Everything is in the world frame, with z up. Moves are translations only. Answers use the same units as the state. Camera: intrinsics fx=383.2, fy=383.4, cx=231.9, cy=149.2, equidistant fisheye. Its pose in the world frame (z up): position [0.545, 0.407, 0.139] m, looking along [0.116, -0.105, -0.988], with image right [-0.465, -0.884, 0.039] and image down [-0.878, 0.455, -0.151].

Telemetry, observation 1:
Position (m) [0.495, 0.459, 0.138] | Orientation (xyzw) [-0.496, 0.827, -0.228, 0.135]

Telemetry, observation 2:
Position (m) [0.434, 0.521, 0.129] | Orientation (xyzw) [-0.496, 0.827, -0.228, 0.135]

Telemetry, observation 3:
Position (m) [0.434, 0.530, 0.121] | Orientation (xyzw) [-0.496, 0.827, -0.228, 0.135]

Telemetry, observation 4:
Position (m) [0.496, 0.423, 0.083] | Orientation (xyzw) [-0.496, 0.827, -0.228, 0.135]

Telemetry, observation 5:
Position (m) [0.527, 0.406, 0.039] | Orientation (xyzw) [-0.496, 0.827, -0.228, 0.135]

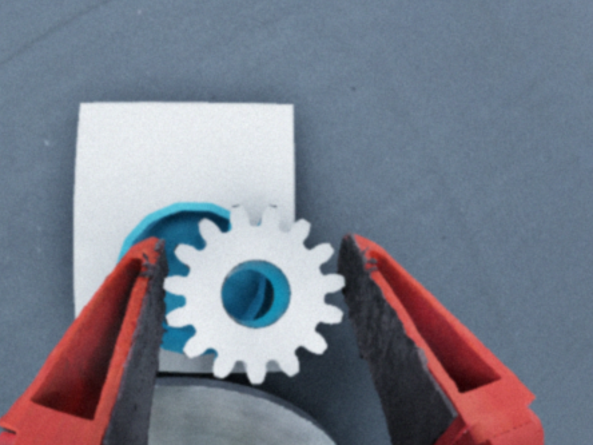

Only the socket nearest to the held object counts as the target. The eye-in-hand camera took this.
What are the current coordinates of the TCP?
[0.527, 0.406, 0.039]
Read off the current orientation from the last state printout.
[-0.496, 0.827, -0.228, 0.135]
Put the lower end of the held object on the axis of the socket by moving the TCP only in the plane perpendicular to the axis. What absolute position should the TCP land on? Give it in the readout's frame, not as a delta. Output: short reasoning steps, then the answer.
Now at [0.527, 0.406, 0.039]
Move by [0.009, 0.013, 0.000]
x: 0.527 + 0.009 = 0.536
y: 0.406 + 0.013 = 0.419
z: 0.039 + 0.000 = 0.039
So: [0.536, 0.419, 0.039]
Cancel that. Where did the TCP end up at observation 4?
[0.496, 0.423, 0.083]
